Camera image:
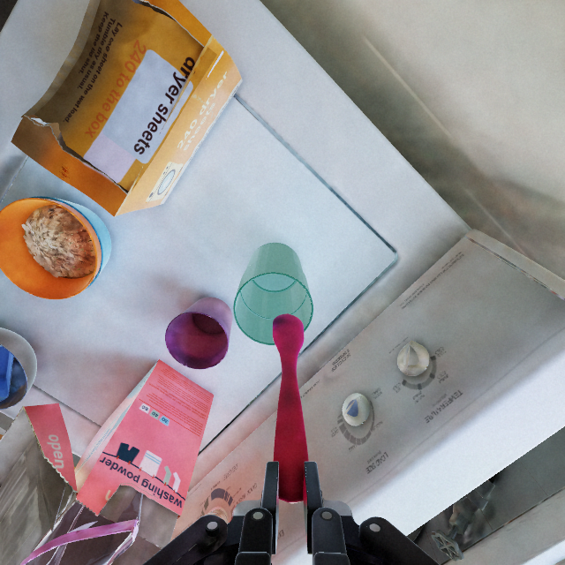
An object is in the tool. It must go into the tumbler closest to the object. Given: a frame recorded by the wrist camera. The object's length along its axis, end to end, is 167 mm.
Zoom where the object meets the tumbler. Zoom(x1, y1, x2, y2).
zoom(180, 230, 380, 430)
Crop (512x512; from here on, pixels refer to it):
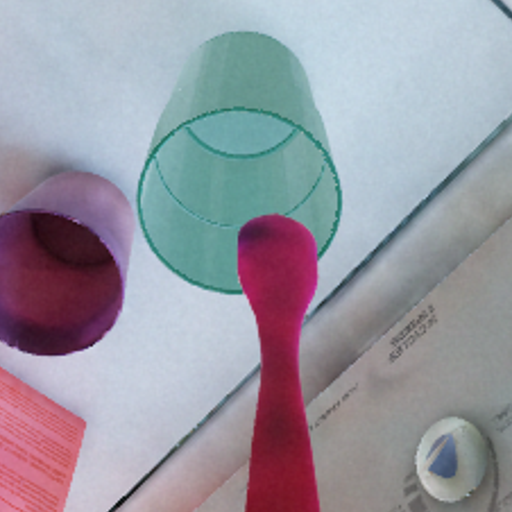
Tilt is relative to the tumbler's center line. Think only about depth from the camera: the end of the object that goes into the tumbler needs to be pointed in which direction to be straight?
Away from the camera
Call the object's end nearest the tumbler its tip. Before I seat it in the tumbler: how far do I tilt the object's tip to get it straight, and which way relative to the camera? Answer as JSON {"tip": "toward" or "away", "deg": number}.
{"tip": "away", "deg": 8}
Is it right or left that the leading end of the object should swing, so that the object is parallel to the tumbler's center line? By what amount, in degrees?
1° left
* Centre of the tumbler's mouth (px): [239, 205]
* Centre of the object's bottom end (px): [276, 216]
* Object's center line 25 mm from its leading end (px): [277, 257]
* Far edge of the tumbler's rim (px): [241, 291]
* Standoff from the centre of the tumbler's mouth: 10.8 mm
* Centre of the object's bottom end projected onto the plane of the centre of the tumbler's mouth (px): [275, 204]
